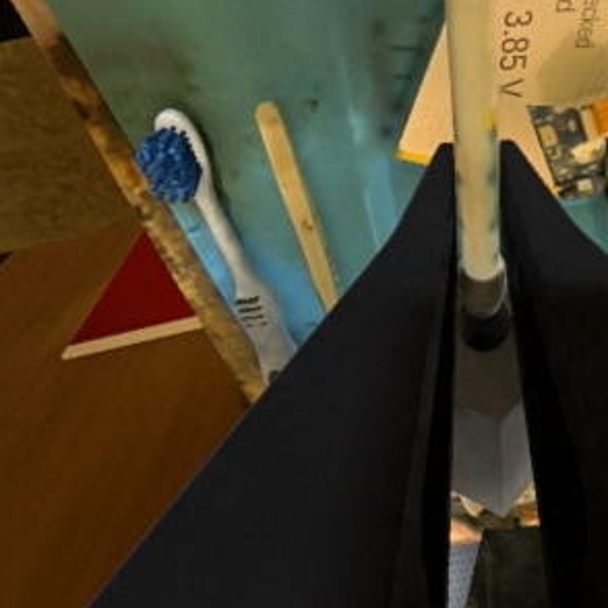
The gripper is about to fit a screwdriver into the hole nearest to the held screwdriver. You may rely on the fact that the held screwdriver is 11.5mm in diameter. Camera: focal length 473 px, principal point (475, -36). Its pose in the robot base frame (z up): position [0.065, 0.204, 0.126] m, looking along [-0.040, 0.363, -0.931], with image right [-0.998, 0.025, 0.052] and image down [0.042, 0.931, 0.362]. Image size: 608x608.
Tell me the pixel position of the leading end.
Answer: (482, 297)
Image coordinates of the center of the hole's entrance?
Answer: (483, 320)
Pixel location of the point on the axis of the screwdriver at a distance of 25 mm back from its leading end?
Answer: (479, 227)
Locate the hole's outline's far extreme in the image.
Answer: (481, 293)
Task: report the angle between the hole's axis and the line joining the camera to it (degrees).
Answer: 32
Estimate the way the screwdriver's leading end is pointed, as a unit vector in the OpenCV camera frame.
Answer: [0.03, 0.90, 0.43]
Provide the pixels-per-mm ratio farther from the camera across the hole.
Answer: 3.8
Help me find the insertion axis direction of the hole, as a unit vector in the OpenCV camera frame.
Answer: [0.04, 0.93, 0.36]
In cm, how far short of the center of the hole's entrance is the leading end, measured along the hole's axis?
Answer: 2.6 cm
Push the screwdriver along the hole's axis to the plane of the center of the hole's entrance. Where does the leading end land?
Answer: (486, 364)
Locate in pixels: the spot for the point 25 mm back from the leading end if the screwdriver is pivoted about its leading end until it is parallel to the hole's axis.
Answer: (478, 220)
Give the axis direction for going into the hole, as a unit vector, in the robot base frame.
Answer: [-0.02, 1.00, 0.00]
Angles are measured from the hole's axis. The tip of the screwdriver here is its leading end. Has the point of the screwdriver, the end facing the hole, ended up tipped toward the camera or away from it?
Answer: Away from it
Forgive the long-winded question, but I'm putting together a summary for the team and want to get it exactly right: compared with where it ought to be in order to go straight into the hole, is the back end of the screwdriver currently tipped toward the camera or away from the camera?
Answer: Toward
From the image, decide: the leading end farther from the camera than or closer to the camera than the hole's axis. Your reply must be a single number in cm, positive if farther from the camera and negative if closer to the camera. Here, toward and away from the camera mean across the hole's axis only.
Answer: -1.1
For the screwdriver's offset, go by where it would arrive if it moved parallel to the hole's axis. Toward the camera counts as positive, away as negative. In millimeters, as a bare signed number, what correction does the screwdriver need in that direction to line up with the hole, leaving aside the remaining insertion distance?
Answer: -11
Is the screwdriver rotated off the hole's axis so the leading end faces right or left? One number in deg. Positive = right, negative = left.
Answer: 0
